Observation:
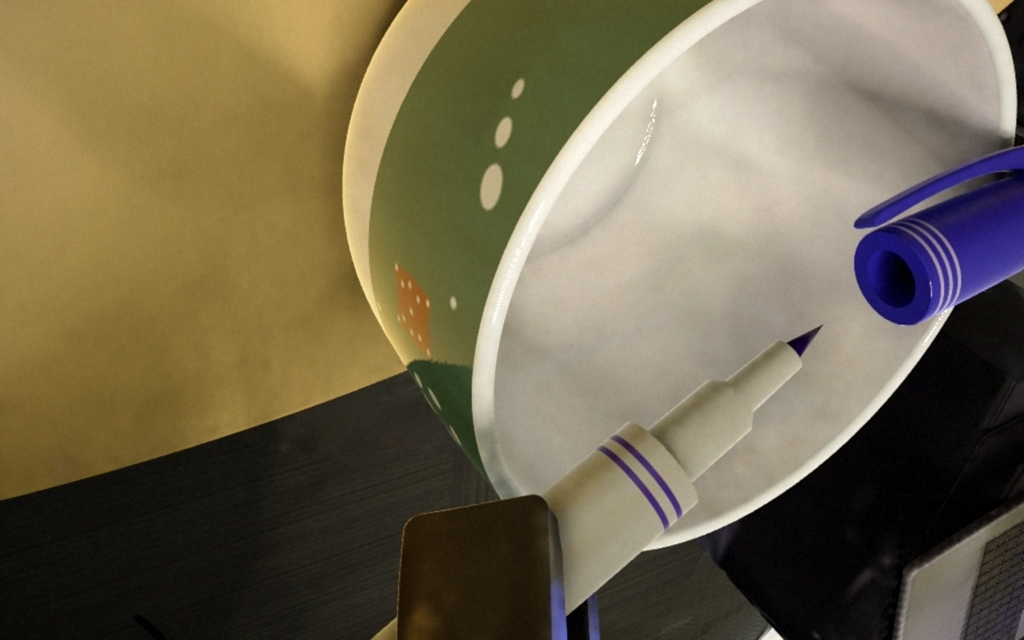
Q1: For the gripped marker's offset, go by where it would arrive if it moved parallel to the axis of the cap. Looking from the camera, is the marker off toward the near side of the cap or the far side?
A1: Near side
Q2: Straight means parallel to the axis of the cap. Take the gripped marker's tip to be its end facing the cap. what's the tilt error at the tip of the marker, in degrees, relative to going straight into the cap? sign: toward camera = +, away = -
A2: +9°
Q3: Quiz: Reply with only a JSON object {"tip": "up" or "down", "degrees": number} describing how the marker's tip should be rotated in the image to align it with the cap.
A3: {"tip": "down", "degrees": 14}
